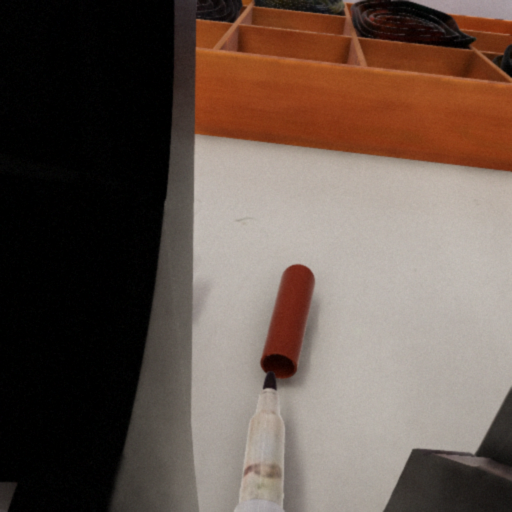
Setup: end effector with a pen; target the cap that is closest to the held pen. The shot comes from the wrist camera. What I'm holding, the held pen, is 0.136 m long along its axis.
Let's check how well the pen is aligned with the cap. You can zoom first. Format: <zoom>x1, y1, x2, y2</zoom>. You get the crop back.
<zoom>120, 240, 370, 490</zoom>
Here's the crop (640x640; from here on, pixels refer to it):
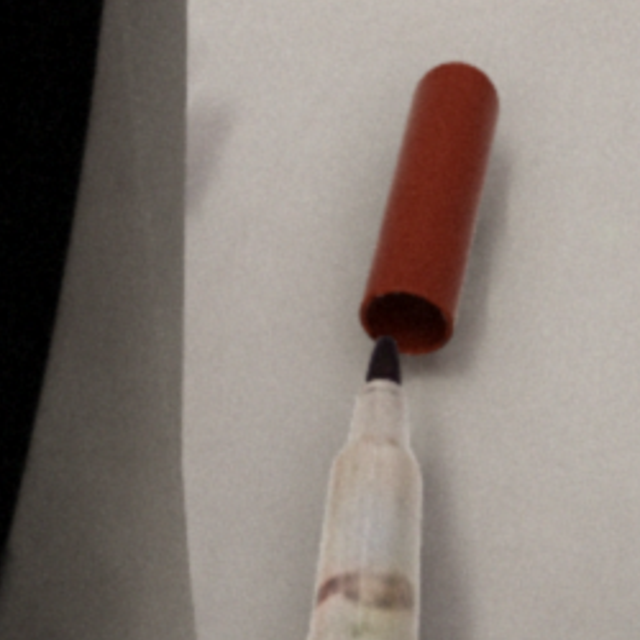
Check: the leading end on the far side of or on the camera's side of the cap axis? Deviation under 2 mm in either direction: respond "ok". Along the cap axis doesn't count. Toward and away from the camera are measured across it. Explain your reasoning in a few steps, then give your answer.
Leading end at (386, 338), cap at (405, 323)
Gap along the axis ≈ 12.4 mm
Pushed straight in, it lands at (408, 251)
Its miss has a component of 70.9 px towards the camera
Scale that way ≈ 6.25 px/mm
Offset = 70.9 / 6.25 = 11.3 mm
Final answer: Camera's side
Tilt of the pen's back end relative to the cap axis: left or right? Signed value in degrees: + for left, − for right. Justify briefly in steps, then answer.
Leading end at (386, 338)
20 mm back along its center line: (373, 511)
If it were straight, that would be at (344, 514)
The difference has a component of 27.6 px right
At about 11.61 px/mm, that's 27.6 / 11.61 = 2.4 mm
Its back end leans asin(2.4 / 20) = 7° that way, so its leading end points left
Final answer: -7
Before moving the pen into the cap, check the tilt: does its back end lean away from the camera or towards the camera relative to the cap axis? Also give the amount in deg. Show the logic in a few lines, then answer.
If it were straight, the pen would be seen about 50° from end-on
It's seen about 47° from end-on
Its back end leans 50 - 47 = 3° towards the camera, so its leading end points away from the camera
Final answer: 3° towards
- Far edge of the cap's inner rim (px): (399, 349)
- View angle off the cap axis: 49°
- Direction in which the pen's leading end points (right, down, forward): [0.08, -0.55, 0.83]
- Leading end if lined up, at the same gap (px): (385, 412)
